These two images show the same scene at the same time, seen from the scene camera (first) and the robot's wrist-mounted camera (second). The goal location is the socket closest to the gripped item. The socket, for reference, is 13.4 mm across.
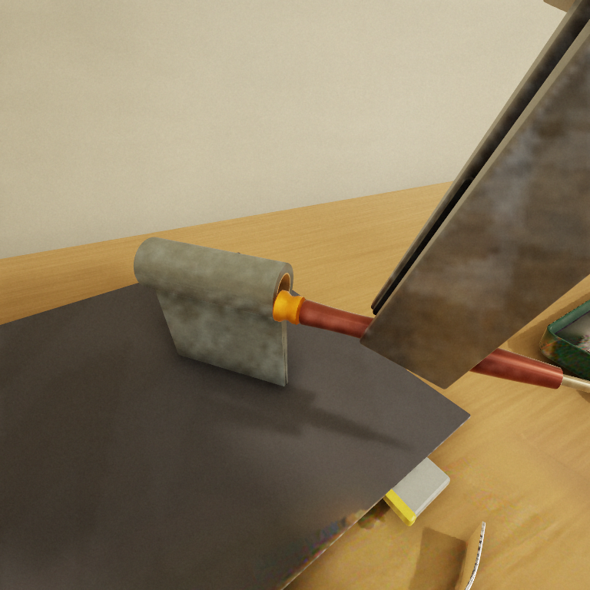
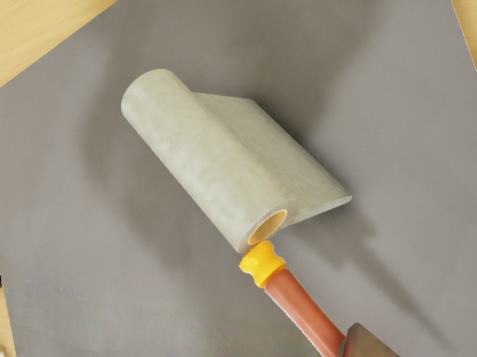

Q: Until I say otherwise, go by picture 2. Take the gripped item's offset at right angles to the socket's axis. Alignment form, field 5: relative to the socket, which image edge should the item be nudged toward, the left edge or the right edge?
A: Right edge
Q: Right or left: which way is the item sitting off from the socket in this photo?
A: left
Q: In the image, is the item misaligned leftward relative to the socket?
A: Yes
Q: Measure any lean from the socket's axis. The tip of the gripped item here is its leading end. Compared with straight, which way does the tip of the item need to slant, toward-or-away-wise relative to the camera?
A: Away from the camera
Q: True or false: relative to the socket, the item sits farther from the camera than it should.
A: True
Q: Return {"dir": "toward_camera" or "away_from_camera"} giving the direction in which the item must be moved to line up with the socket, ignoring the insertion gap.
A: {"dir": "toward_camera"}
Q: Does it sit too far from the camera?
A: Yes.
